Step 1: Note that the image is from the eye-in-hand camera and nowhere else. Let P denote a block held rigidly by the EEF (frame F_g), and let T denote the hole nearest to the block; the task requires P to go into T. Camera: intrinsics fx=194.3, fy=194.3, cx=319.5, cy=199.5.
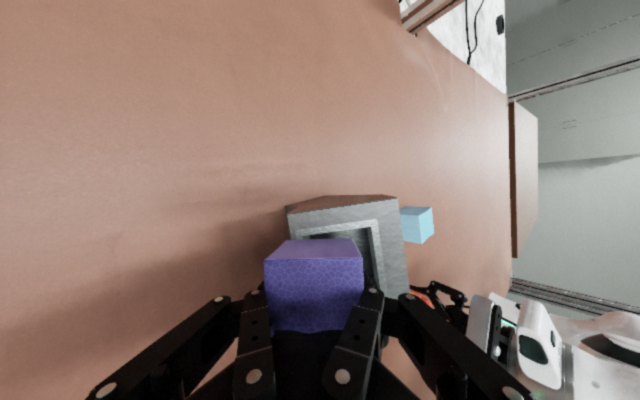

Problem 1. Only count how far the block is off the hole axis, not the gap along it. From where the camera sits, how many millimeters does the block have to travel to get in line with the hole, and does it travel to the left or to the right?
18.9 mm, to the right

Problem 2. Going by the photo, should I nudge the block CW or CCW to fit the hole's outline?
Nudge it 6.2° CCW.

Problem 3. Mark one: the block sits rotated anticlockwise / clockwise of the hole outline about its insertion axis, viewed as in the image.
clockwise

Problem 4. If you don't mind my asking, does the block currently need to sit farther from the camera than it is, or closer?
closer

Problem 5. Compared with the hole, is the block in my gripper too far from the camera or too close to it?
It's too far from the camera.

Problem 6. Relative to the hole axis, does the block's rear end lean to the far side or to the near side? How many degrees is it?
near side, 5.3 degrees
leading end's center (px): (319, 272)
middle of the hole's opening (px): (341, 265)
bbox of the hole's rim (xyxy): [302, 226, 381, 301]
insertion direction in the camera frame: [0.10, -0.07, 0.99]
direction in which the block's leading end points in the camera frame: [0.05, 0.02, 1.00]
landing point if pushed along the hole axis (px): (320, 270)
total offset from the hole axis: 20.4 mm
